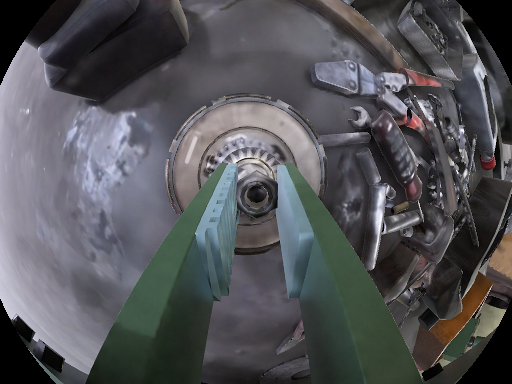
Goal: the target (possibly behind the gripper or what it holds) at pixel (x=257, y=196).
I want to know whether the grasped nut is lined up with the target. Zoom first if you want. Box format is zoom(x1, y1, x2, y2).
zoom(210, 150, 310, 250)
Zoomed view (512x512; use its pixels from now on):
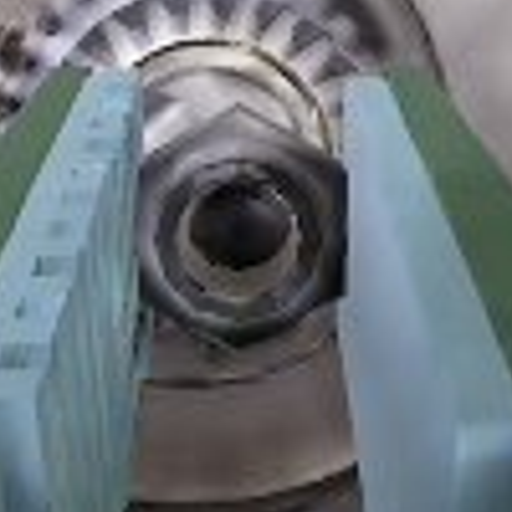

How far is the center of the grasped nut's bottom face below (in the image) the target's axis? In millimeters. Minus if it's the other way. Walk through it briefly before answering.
Leading end at (238, 217), target at (241, 236)
Gap along the axis ≈ 1.4 mm
Pushed straight on, it lands at (237, 213)
Its miss has a component of 23.3 px up in the image
Scale that way ≈ 11.45 px/mm
Offset = 23.3 / 11.45 = 2.0 mm
Answer: -2.0
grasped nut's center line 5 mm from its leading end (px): (238, 230)
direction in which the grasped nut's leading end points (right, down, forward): [0.01, -0.21, 0.98]
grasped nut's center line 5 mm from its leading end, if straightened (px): (245, 230)
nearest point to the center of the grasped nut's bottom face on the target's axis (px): (243, 240)
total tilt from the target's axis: 7°
